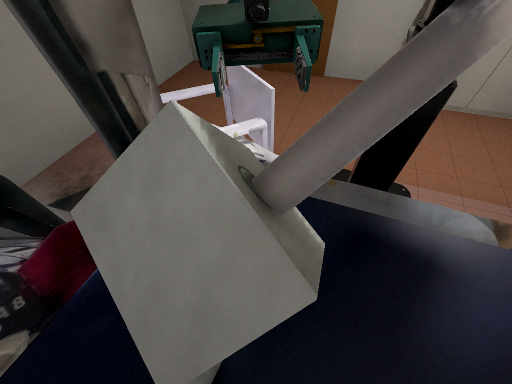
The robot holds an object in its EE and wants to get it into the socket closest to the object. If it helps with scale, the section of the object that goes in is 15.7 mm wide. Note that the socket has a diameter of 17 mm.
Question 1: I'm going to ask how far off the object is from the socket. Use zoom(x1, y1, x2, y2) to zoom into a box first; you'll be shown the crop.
zoom(210, 0, 450, 240)
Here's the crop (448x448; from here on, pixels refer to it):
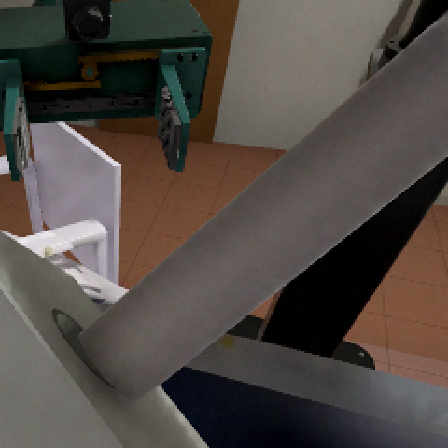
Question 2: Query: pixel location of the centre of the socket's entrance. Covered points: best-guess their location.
(88, 348)
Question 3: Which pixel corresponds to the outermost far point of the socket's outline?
(96, 344)
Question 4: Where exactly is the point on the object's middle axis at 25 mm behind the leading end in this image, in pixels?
(223, 272)
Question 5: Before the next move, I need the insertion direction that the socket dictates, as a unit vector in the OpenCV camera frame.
[-0.74, 0.63, 0.23]
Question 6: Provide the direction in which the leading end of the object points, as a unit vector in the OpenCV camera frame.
[-0.74, 0.63, 0.22]
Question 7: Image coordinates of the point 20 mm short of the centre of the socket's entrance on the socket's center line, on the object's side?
(172, 276)
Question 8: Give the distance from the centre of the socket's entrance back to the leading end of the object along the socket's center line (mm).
1
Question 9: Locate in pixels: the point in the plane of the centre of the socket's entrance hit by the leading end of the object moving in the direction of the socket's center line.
(102, 372)
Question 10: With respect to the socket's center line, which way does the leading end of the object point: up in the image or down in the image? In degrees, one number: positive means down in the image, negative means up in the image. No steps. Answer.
0.2
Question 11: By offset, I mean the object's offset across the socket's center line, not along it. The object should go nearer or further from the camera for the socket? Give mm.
Further, 4 mm.
